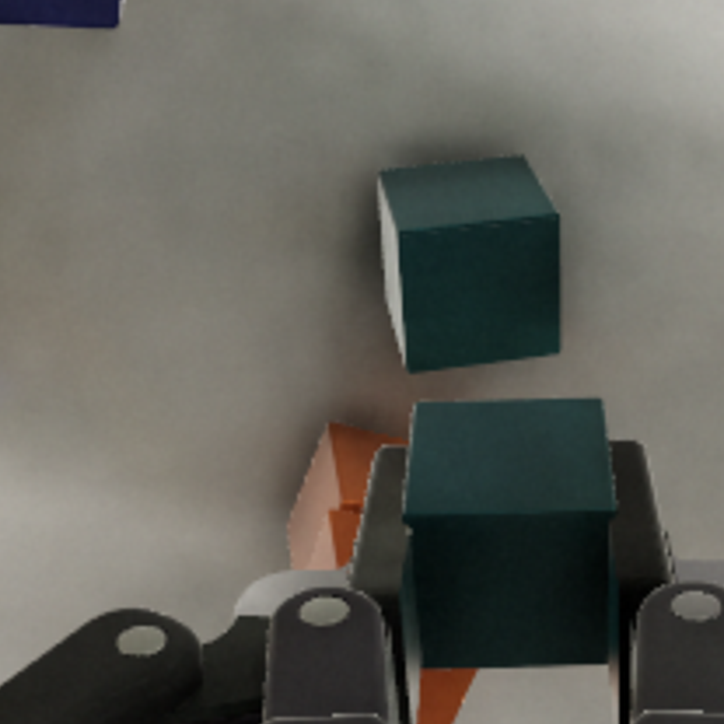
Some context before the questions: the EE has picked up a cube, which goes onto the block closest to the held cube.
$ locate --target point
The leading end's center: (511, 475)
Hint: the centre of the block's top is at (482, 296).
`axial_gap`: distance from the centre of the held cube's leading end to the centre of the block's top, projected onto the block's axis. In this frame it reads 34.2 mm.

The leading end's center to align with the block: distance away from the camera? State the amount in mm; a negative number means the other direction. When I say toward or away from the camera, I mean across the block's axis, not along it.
-8.2
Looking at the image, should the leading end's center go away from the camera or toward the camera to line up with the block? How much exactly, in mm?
toward, 8.2 mm
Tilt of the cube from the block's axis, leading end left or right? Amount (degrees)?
right, 11 deg
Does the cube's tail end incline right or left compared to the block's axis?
left
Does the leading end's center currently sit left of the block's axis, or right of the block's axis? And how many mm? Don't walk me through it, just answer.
left, 5.7 mm
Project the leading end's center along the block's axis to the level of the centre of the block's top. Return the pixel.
(465, 351)
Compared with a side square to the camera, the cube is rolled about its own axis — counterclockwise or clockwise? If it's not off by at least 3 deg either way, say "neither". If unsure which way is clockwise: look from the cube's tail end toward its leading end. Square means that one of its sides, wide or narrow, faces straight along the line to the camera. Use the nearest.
neither
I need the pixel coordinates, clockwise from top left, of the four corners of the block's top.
(395, 232), (562, 213), (563, 356), (406, 377)
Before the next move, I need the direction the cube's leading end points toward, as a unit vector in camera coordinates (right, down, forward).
[-0.03, -0.45, 0.89]
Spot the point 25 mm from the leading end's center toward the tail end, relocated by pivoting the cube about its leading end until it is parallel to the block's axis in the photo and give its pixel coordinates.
(554, 591)
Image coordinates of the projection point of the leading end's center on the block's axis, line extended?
(532, 415)
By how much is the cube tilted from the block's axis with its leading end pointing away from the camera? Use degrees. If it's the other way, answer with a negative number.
4
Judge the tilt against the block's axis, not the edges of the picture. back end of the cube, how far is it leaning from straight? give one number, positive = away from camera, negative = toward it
-4°
